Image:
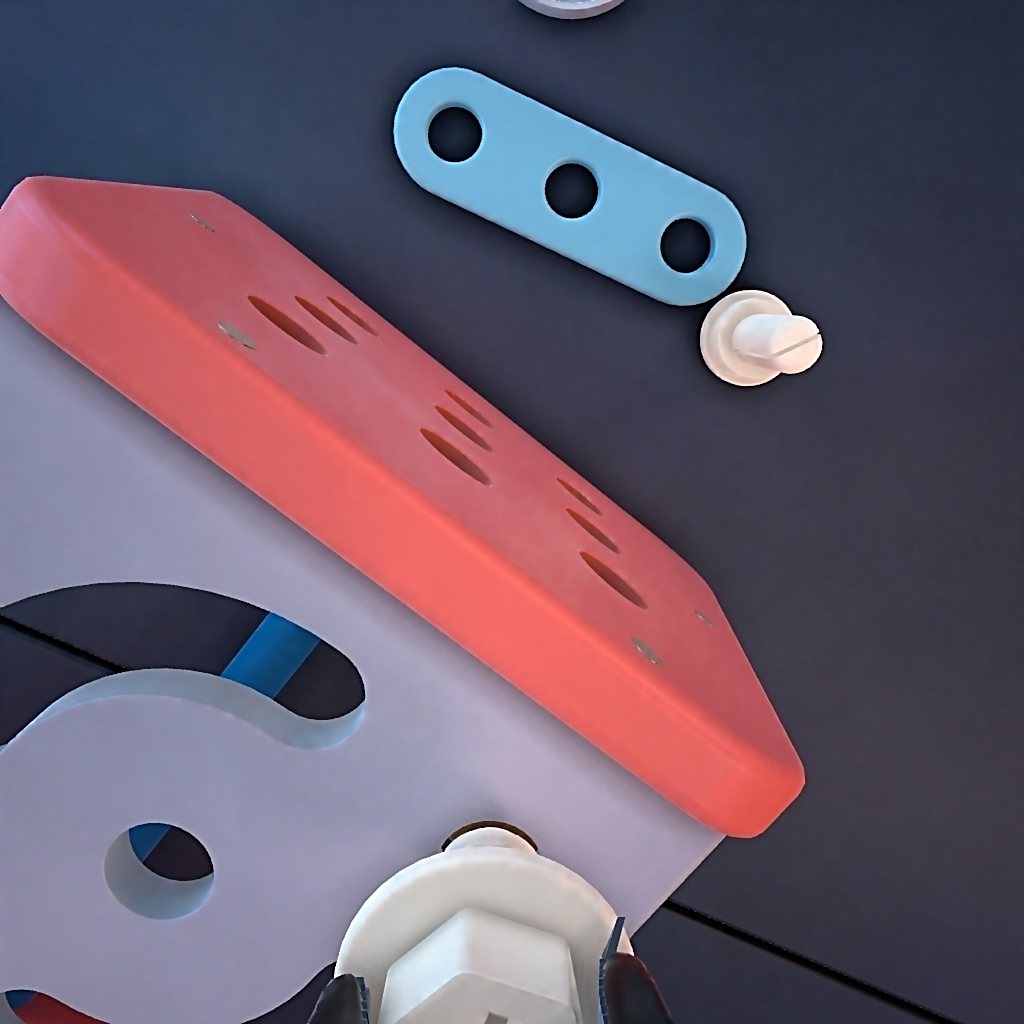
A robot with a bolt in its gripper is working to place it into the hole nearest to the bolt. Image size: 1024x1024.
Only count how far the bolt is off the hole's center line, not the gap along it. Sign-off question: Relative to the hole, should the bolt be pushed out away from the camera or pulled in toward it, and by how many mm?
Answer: Out away from the camera, 4.0 mm

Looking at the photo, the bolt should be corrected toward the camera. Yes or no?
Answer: No

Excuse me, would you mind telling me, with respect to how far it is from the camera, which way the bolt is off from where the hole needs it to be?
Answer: Too near the camera

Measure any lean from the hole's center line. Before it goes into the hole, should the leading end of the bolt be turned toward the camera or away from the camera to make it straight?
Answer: toward

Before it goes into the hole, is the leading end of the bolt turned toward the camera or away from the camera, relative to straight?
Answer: away
